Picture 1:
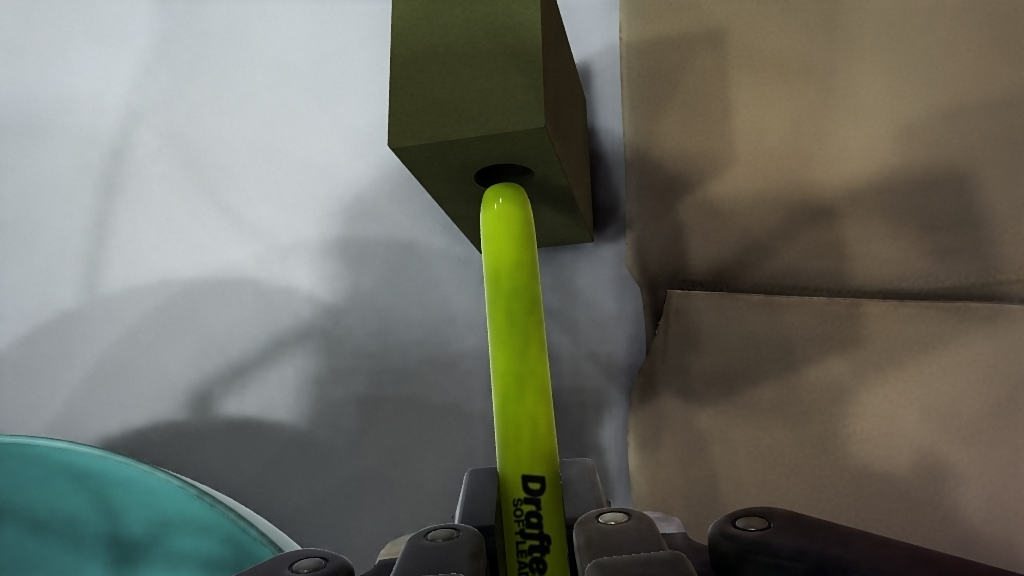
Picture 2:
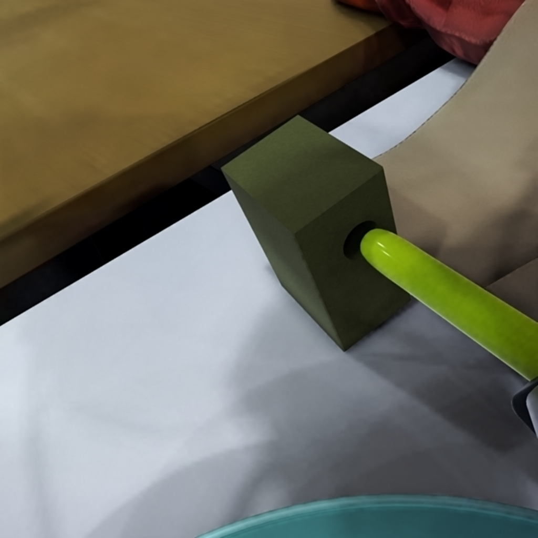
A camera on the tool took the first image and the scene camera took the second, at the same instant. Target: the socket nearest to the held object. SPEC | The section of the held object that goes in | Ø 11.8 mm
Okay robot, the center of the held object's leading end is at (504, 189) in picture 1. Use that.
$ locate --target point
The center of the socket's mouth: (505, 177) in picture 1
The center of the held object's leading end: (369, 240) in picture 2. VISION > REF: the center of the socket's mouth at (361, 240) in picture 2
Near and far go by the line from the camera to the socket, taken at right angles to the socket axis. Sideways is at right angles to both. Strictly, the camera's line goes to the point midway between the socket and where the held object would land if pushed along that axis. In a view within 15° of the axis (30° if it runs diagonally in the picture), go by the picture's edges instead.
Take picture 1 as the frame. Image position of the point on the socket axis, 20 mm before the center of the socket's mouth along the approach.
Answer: (506, 262)
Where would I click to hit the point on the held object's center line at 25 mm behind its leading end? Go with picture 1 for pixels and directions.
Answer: (514, 298)
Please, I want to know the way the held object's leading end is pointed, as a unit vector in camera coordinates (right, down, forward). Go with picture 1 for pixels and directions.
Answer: [-0.09, -0.95, 0.31]
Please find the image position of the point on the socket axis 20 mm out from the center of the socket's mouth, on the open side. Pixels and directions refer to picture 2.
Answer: (405, 275)
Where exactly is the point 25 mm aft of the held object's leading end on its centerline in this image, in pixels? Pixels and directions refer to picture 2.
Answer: (433, 283)
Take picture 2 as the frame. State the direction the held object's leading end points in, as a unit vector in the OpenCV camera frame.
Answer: [-0.56, -0.50, 0.66]
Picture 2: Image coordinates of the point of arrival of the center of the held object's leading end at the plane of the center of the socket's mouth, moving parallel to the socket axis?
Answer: (360, 233)
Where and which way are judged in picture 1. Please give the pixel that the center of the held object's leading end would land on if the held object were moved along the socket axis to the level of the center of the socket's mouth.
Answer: (503, 172)
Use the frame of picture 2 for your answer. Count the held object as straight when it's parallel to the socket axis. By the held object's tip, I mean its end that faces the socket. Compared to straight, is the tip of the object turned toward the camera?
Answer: Yes
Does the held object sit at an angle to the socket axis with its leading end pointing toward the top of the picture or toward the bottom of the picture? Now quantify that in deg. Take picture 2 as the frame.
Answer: 3 degrees down
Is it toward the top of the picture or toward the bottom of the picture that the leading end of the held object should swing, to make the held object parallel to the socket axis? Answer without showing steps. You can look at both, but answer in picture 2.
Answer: Up
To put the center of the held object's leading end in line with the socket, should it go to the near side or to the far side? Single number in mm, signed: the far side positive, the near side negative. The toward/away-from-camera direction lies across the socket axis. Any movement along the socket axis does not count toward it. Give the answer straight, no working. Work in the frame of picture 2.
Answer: 2
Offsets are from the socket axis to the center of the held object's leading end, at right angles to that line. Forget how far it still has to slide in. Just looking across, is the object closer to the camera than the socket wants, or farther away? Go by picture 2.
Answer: closer
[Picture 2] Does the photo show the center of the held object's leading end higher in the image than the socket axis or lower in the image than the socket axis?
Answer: Higher
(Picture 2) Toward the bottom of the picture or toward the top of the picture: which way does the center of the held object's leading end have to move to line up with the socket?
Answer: Down
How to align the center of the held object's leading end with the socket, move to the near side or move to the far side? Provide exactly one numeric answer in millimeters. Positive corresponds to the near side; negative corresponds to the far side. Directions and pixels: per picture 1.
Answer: -3
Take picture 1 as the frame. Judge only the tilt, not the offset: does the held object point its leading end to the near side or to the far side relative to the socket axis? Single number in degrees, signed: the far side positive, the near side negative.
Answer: 1
